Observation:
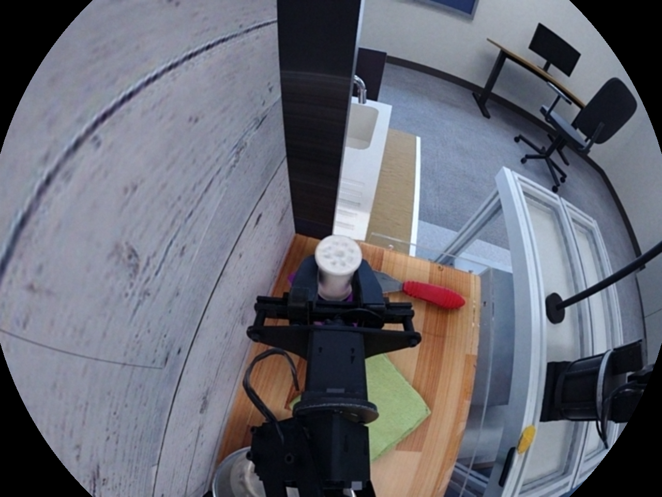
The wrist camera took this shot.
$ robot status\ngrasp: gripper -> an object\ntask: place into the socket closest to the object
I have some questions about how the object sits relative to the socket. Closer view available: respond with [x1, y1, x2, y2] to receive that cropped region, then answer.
[280, 230, 380, 330]
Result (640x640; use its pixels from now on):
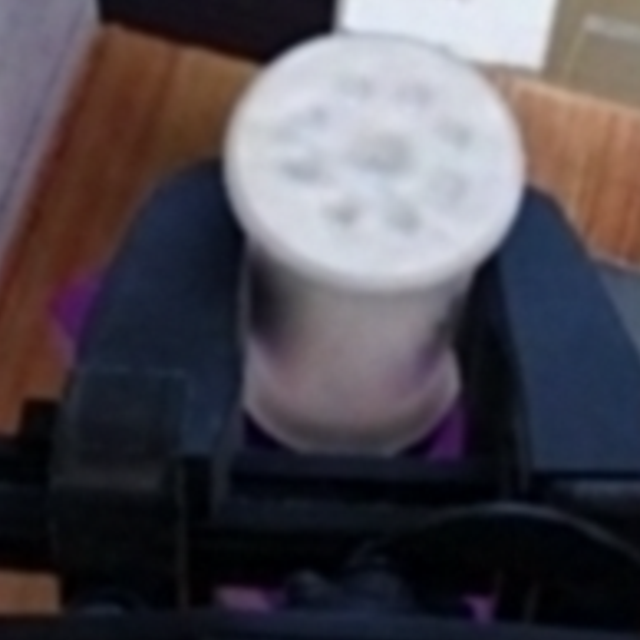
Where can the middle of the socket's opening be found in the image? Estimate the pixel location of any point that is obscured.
(340,374)
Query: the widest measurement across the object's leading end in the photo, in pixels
234
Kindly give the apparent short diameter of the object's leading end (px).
214
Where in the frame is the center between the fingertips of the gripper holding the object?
(359,244)
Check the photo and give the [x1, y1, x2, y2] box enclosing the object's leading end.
[229, 249, 462, 463]
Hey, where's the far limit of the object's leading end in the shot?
(368,251)
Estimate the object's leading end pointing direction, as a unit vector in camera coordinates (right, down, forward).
[-0.05, 0.53, 0.85]
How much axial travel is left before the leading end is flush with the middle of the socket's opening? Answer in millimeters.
15.5 mm
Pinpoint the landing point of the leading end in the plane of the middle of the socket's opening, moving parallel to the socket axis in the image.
(338,390)
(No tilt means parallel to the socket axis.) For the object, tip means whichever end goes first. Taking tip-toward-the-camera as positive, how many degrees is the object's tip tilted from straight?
3.7 degrees
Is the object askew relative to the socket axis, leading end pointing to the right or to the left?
right
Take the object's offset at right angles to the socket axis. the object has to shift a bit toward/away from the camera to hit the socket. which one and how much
away, 2.3 mm
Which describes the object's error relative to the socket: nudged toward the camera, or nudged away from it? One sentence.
It's nudged toward the camera.
